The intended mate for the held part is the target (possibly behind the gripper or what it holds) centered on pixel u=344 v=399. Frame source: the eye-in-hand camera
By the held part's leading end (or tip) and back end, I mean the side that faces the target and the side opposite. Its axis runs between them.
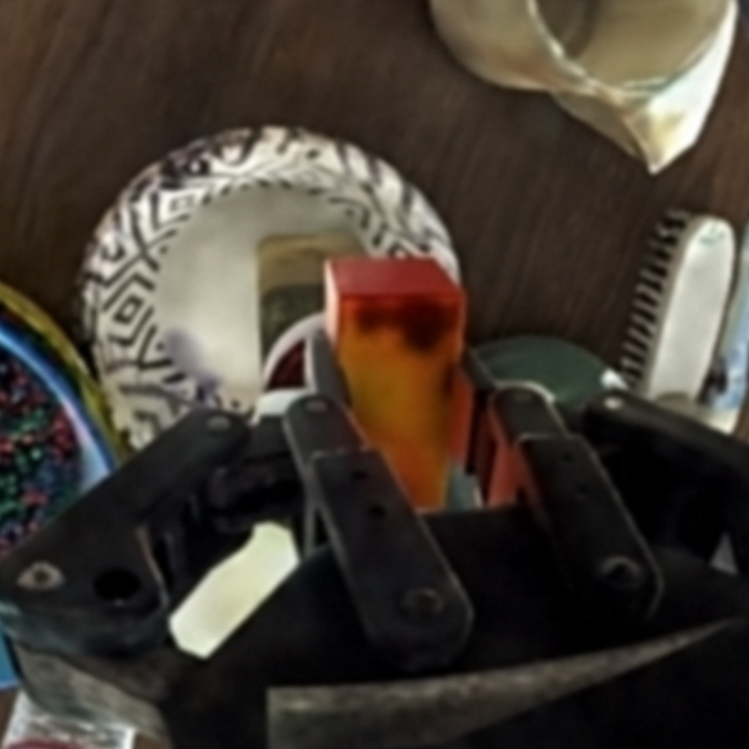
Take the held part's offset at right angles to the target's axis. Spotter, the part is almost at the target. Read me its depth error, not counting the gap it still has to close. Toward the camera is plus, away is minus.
+8 mm
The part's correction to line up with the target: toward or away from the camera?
Away
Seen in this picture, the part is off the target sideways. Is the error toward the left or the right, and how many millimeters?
Toward the right, 12 mm
